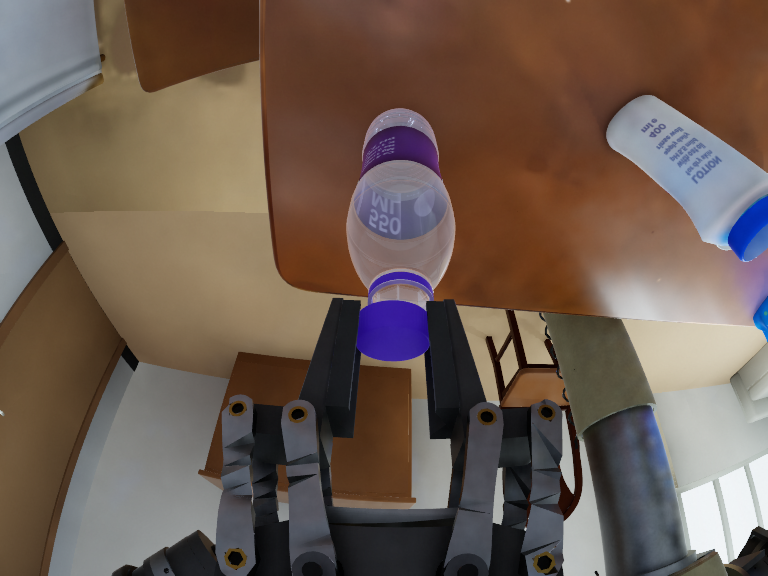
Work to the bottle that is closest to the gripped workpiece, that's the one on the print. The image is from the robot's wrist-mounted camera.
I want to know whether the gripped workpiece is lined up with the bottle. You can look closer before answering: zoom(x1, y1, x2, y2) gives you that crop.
zoom(290, 240, 450, 400)
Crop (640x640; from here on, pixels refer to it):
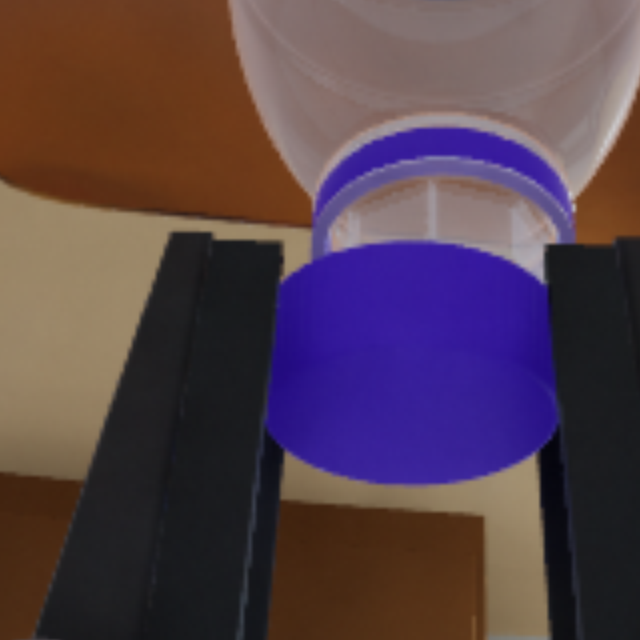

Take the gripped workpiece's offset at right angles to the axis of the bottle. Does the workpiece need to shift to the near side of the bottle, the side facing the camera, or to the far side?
far

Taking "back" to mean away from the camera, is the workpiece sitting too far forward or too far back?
too far forward

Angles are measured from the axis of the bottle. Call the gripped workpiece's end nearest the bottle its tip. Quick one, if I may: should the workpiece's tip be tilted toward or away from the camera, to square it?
Away

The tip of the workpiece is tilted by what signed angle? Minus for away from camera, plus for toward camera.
+6°
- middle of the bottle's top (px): (442, 316)
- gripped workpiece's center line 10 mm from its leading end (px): (411, 408)
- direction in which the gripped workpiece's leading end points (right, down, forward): [0.02, -0.78, 0.62]
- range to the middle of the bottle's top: 15.8 cm
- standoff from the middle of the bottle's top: 4.7 mm
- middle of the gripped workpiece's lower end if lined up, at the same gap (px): (442, 349)
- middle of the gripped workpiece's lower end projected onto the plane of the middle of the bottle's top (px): (412, 295)
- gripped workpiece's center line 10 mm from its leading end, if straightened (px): (410, 402)
